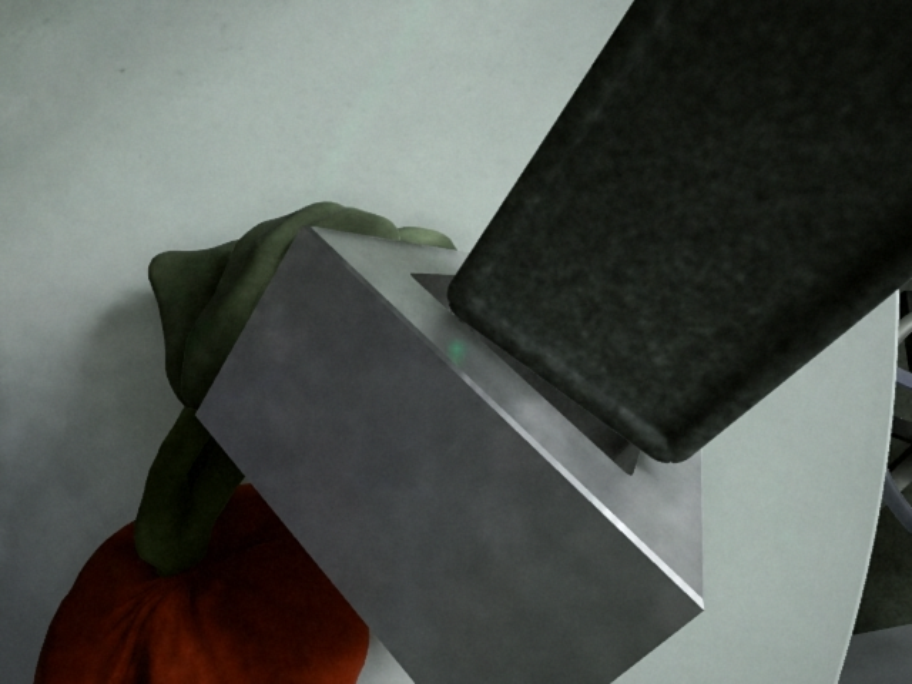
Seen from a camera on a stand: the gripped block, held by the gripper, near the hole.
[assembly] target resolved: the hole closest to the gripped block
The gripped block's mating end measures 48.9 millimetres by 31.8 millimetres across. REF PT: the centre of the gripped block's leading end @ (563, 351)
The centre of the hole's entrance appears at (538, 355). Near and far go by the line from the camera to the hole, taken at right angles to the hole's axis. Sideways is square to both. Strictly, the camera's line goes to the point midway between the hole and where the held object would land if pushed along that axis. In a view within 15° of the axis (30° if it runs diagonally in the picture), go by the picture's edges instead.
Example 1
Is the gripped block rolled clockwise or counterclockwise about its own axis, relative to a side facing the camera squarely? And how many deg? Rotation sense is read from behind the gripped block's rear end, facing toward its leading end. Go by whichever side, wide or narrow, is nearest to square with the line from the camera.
counterclockwise, 9 deg

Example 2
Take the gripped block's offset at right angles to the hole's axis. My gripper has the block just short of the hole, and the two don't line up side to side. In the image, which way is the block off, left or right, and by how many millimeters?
Right, 3 mm

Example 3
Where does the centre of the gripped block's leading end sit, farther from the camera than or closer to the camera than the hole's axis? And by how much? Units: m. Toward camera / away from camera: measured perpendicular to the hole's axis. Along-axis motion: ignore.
closer, 0.001 m

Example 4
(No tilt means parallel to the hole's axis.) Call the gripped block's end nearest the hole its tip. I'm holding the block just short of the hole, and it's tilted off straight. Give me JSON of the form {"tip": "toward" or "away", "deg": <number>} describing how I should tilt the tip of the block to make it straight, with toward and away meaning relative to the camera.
{"tip": "toward", "deg": 10}

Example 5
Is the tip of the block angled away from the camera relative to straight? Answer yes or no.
yes

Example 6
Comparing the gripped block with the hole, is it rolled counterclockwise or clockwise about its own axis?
counterclockwise

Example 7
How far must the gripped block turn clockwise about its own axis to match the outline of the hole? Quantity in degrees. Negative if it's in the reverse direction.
15
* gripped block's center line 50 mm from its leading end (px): (772, 108)
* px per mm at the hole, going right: 5.1
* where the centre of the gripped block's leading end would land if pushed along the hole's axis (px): (550, 366)
